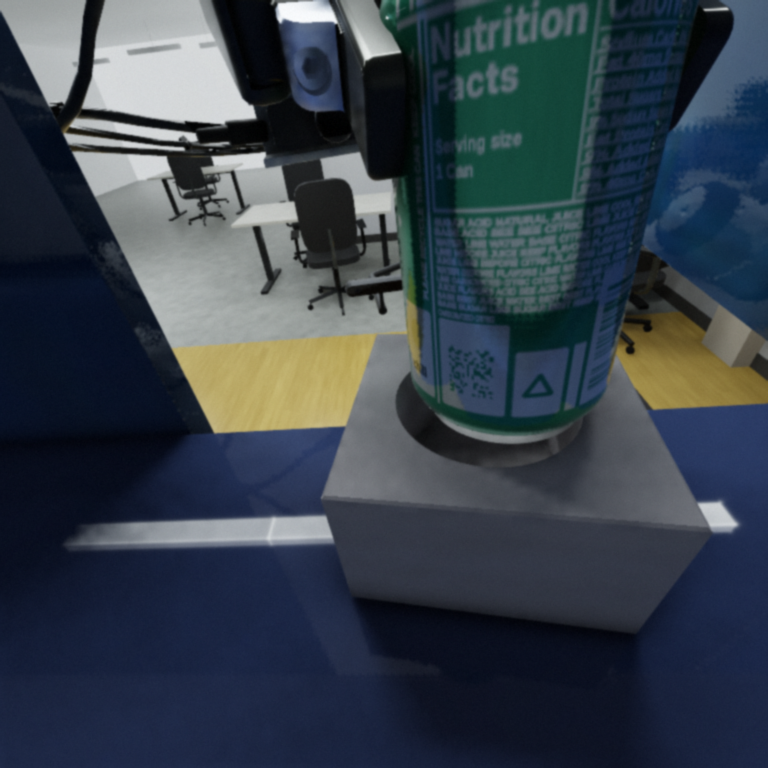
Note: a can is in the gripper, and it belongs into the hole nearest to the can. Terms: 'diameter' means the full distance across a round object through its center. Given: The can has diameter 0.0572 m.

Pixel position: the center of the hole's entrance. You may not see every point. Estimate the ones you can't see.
(484, 397)
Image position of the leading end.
(501, 395)
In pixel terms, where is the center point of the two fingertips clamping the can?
(549, 124)
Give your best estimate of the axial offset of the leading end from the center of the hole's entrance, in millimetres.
1.9
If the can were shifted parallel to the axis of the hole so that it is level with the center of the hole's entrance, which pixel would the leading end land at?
(501, 399)
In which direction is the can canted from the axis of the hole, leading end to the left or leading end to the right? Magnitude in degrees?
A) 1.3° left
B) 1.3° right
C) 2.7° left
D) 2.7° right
D
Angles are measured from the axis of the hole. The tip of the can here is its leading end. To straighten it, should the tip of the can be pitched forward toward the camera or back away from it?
The tip should be pitched back away from the camera.
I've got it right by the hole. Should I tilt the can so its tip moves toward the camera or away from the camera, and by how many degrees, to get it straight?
Tip away from the camera, 3.8°
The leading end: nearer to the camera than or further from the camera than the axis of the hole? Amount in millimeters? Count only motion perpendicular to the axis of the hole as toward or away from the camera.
0.4 mm nearer
